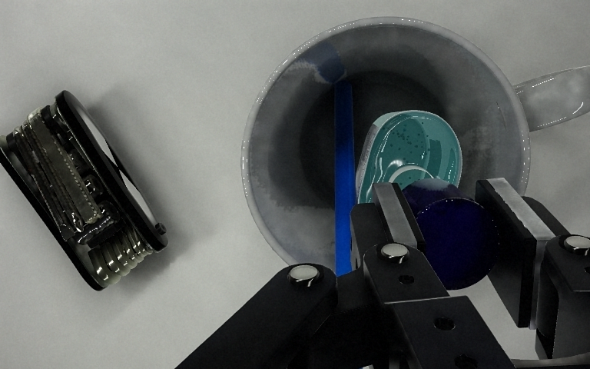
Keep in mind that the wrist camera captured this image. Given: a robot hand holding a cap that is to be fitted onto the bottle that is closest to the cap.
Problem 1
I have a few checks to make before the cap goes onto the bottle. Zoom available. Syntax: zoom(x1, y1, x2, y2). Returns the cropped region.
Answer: zoom(330, 100, 480, 250)
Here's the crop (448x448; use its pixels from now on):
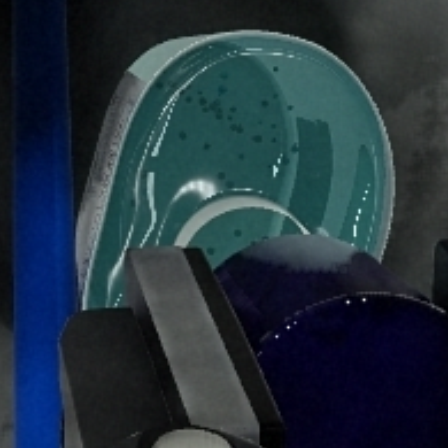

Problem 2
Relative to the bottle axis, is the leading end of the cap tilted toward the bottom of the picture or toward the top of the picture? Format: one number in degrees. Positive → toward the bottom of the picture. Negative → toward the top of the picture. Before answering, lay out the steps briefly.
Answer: Leading end at (295, 350)
20 mm back along its center line: (348, 413)
If it were straight, that would be at (324, 390)
The difference has a component of 22.5 px toward the bottom of the picture
At about 11.9 px/mm, that's 22.5 / 11.9 = 1.9 mm
Its tail end leans asin(1.9 / 20) = 5° that way, so its leading end points toward the top of the picture
=> -5

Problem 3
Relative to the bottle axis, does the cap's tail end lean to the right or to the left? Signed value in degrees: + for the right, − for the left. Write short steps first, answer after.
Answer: Leading end at (295, 350)
20 mm back along its center line: (348, 413)
If it were straight, that would be at (324, 390)
The difference has a component of 24.6 px to the right
At about 12.32 px/mm, that's 24.6 / 12.32 = 2.0 mm
Its tail end leans asin(2.0 / 20) = 6° that way, so its leading end points to the left
=> 6

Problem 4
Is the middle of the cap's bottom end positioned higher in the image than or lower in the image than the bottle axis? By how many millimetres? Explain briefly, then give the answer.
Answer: Leading end at (295, 350), bottle at (238, 267)
Gap along the axis ≈ 26.5 mm
Pushed straight on, it lands at (266, 309)
Its miss has a component of 41.5 px toward the bottom of the picture
Scale that way ≈ 9.21 px/mm
Offset = 41.5 / 9.21 = 4.5 mm
=> Lower, 4.5 mm
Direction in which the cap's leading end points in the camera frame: [0.00, -0.21, 0.98]
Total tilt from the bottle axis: 8 degrees
